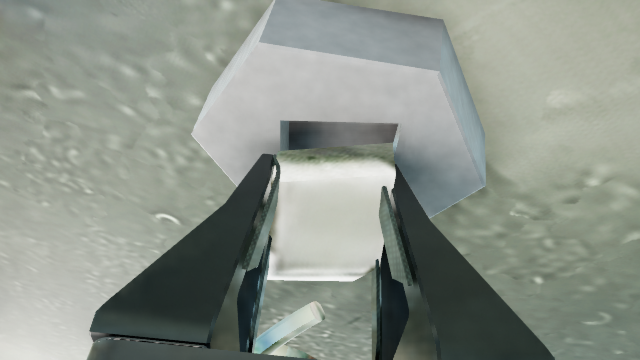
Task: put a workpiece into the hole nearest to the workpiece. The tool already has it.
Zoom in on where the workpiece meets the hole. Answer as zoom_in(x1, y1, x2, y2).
zoom_in(250, 110, 460, 320)
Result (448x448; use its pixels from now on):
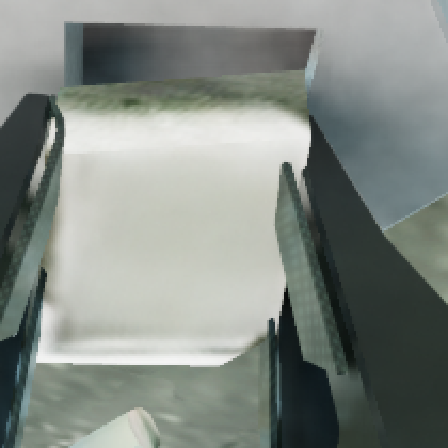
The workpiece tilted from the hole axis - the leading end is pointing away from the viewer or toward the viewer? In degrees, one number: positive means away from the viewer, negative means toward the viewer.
17
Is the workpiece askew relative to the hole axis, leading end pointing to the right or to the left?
left
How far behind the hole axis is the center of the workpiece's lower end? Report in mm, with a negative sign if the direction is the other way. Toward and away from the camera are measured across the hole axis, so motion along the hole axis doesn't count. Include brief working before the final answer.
Leading end at [169, 175], hole at [182, 108]
Gap along the axis ≈ 12.6 mm
Pushed straight in, it lands at [183, 110]
Its miss has a component of 1.1 px away from the viewer
Scale that way ≈ 4.3 px/mm
Offset = 1.1 / 4.3 = 0.3 mm
=> 0.3
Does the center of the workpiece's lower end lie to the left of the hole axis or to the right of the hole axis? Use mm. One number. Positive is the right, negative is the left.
0.3
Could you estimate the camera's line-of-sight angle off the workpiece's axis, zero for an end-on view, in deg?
37 deg
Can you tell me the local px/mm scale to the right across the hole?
6.7
